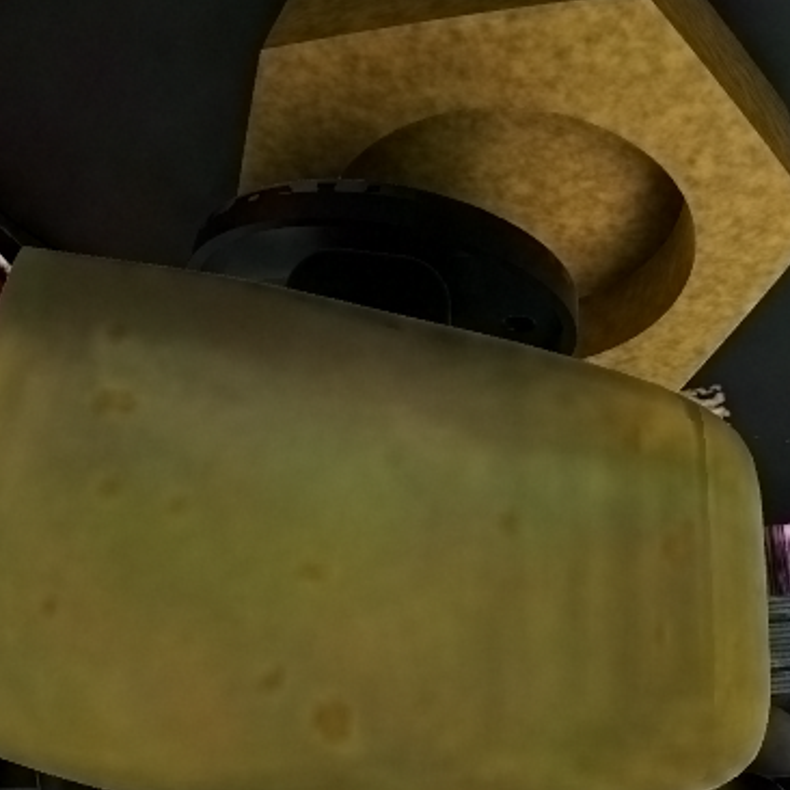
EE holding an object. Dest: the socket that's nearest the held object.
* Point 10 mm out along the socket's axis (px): (505, 298)
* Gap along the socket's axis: 13.1 mm
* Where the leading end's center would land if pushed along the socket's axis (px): (393, 240)
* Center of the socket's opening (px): (507, 258)
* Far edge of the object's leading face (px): (384, 367)
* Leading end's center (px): (383, 293)

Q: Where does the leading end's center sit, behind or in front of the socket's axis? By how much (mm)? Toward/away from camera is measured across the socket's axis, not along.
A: In front, 0.8 mm

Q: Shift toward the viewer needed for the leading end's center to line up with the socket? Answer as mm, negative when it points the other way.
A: -0.8

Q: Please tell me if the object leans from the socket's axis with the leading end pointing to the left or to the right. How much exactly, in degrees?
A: 0°

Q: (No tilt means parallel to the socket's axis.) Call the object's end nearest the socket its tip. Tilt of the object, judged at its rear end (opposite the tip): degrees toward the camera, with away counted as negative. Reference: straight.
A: -12°

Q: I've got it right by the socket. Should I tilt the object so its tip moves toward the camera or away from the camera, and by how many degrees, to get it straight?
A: Tip away from the camera, 12°
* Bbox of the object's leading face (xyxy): [196, 177, 578, 370]
